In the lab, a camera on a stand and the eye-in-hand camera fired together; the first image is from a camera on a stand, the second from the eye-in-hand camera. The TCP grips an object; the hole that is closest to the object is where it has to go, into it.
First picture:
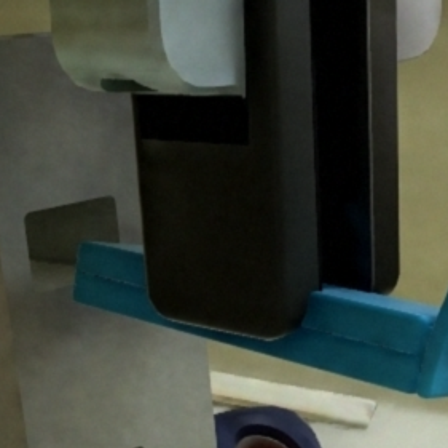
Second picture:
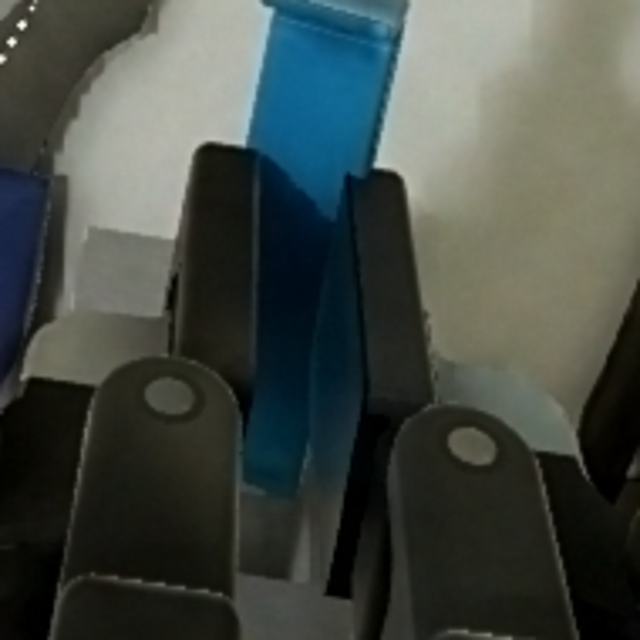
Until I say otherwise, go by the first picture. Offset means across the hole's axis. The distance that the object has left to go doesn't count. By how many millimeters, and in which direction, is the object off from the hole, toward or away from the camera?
1.4 mm away from the camera
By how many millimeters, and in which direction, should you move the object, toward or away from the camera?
1.4 mm toward the camera
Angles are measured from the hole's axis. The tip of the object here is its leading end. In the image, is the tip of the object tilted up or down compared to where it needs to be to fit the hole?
up
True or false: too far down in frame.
True
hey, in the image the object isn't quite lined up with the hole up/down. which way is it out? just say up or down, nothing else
down
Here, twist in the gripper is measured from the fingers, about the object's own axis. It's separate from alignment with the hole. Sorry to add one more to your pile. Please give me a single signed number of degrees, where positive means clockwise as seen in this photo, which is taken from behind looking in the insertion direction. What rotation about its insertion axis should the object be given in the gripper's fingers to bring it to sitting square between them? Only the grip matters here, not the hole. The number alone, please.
-14.1
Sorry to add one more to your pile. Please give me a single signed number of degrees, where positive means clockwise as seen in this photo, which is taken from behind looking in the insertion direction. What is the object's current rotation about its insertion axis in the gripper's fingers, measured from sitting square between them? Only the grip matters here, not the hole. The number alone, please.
14.1
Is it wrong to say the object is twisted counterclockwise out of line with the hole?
Yes
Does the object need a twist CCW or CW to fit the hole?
It needs a 14.1° twist CCW.
